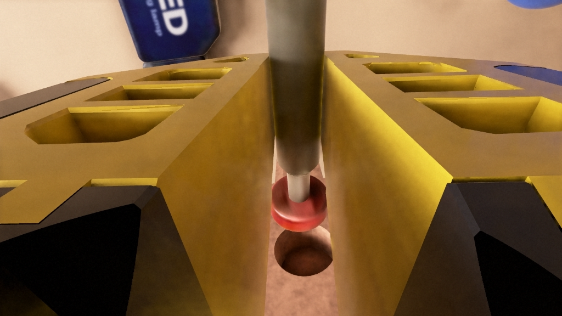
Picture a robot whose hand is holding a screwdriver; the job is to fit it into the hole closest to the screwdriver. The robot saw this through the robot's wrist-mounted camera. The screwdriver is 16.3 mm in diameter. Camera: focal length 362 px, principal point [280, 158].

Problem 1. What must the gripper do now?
Swing the screwdriver's back end 4.1° left and 4.4° away from the camera, pivoting on its leading end. Then slide it straight in.
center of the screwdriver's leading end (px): [299, 208]
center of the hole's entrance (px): [304, 247]
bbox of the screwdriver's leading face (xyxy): [270, 186, 328, 233]
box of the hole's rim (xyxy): [274, 223, 336, 276]
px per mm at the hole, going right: 3.1
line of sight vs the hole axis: 33.7°
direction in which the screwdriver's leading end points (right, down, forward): [0.05, 0.69, 0.72]
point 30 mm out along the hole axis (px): [295, 183]
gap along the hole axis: 19.7 mm
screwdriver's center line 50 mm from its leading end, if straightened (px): [275, 42]
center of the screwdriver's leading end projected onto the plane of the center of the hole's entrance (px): [304, 247]
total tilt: 6.0°
